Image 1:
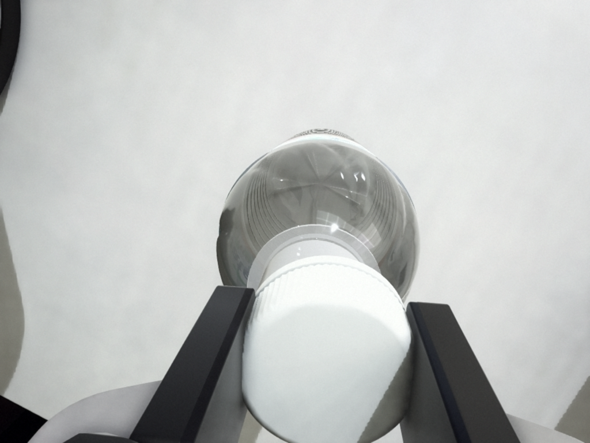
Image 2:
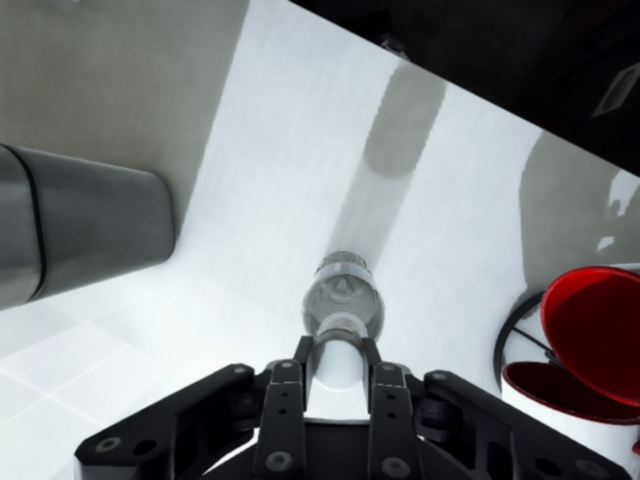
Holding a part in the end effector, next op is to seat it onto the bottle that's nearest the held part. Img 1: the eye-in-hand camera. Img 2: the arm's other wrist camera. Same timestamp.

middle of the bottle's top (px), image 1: [314, 292]
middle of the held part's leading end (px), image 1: [326, 331]
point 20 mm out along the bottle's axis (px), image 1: [312, 332]
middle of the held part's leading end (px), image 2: [337, 353]
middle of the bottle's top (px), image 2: [342, 337]
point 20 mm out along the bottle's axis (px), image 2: [342, 351]
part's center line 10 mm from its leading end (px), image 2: [337, 361]
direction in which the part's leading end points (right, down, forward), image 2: [0.09, -0.05, 1.00]
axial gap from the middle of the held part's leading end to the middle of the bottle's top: 20 mm
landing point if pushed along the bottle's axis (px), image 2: [338, 337]
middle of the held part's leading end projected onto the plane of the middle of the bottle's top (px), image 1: [325, 290]
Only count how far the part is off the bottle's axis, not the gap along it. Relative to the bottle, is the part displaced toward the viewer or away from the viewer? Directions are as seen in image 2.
Away from the viewer
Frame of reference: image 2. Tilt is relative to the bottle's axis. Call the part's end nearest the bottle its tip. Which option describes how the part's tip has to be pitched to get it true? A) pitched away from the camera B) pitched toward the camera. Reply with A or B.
B
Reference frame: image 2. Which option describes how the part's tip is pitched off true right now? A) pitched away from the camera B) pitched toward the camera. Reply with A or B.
A
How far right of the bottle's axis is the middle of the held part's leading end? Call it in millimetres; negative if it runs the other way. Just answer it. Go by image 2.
-2
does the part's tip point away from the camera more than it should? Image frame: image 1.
no
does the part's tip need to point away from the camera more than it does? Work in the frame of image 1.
yes
